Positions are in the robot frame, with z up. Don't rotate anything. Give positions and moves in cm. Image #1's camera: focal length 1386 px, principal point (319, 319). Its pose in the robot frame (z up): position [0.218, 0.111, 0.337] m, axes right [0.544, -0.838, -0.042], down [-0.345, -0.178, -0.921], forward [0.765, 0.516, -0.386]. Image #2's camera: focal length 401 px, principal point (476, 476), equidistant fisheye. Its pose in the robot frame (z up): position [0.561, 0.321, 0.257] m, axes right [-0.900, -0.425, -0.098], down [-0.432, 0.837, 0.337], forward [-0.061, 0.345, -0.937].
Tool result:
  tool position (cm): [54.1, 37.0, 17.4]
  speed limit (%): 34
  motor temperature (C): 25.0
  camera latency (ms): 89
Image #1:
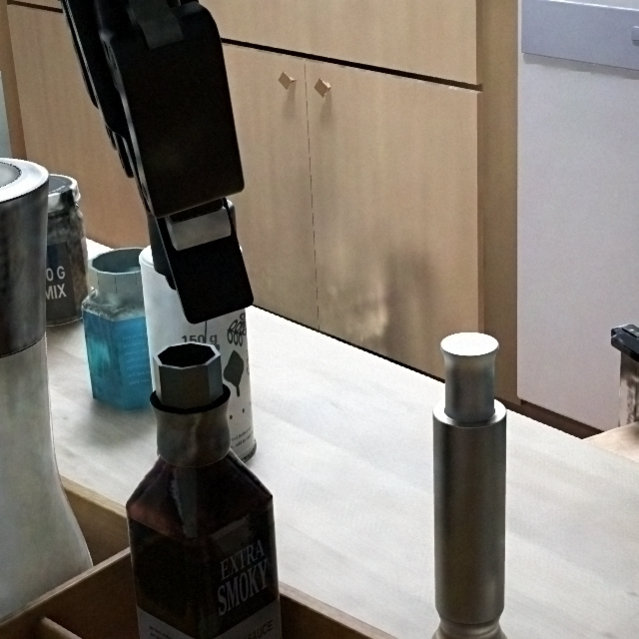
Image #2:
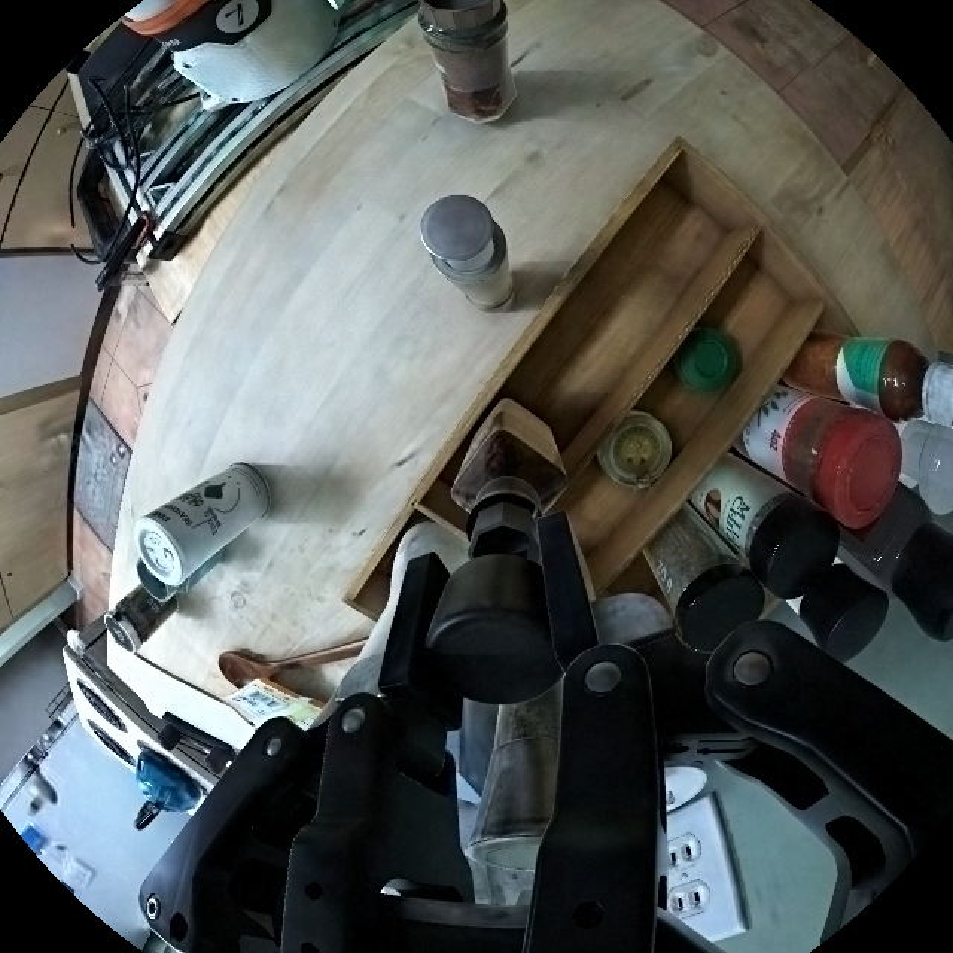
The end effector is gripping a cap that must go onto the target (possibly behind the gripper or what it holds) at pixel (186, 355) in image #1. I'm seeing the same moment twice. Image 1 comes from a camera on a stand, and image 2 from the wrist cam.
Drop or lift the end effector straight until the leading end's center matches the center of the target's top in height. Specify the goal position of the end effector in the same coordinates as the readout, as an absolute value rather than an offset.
[54.1, 37.0, 14.2]
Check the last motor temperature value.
25.0 C
